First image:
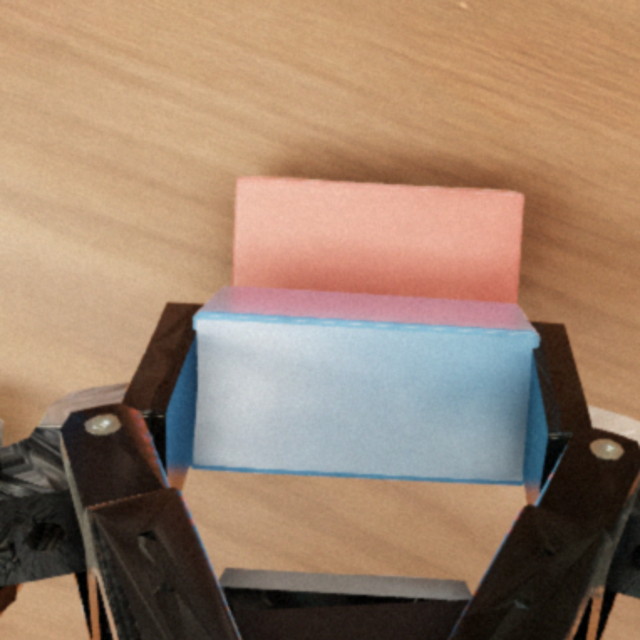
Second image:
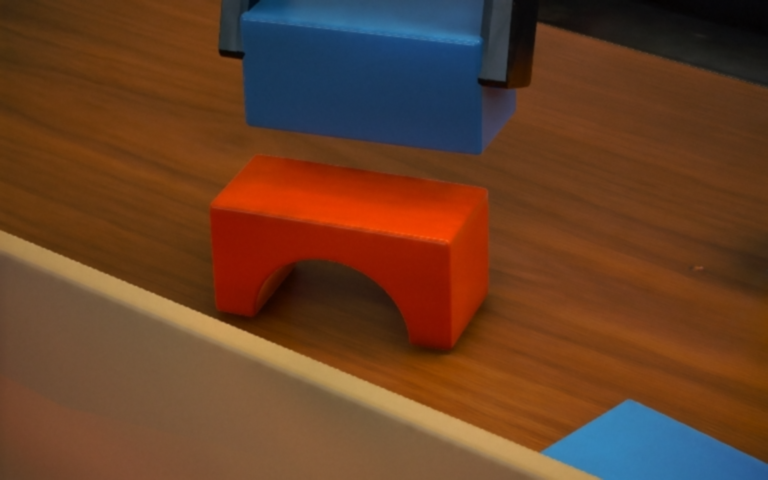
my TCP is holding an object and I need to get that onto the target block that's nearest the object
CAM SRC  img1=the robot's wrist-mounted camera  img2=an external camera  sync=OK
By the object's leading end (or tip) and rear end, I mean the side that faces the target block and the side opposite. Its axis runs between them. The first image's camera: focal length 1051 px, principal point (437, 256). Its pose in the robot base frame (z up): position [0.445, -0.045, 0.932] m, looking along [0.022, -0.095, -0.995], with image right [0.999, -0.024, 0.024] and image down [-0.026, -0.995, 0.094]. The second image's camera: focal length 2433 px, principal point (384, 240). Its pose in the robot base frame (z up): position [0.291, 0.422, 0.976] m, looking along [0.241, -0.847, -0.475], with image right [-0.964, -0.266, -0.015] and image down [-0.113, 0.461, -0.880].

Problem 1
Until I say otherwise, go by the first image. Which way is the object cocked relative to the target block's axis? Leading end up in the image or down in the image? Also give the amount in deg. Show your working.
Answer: Leading end at (367, 362)
20 mm back along its center line: (364, 387)
If it were straight, that would be at (362, 384)
The difference has a component of 3.1 px down in the image
At about 5.44 px/mm, that's 3.1 / 5.44 = 0.6 mm
Its rear end leans asin(0.6 / 20) = 2° that way, so its leading end points up in the image
Answer: 2° up
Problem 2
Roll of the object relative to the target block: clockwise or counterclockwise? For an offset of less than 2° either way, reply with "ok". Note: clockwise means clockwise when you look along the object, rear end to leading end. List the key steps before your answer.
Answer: Across its leading end, its midline runs from (215, 354) to (515, 371)
Matched to the target block, that would run from (215, 356) to (516, 368)
So it's rolled about 1° clockwise
Answer: ok
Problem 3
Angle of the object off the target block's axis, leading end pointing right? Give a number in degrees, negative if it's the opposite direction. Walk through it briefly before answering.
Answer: Leading end at (367, 362)
20 mm back along its center line: (364, 387)
If it were straight, that would be at (362, 384)
The difference has a component of 2.6 px right
At about 5.54 px/mm, that's 2.6 / 5.54 = 0.5 mm
Its rear end leans asin(0.5 / 20) = 1° that way, so its leading end points left
Answer: -1
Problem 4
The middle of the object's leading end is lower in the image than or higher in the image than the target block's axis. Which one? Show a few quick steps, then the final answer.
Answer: Leading end at (367, 362), target block at (376, 254)
Gap along the axis ≈ 10.3 mm
Pushed straight on, it lands at (369, 353)
Its miss has a component of 98.5 px down in the image
Scale that way ≈ 4.75 px/mm
Offset = 98.5 / 4.75 = 20.7 mm
Answer: lower
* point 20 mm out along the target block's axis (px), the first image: (372, 264)
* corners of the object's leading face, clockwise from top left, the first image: (218, 284), (521, 302), (510, 438), (212, 423)
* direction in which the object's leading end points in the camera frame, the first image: [-0.05, -0.12, 0.99]
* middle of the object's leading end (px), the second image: (381, 119)
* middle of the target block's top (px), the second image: (349, 195)
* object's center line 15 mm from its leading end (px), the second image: (379, 61)
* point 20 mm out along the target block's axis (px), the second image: (347, 118)
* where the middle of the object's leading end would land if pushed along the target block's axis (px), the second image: (381, 158)
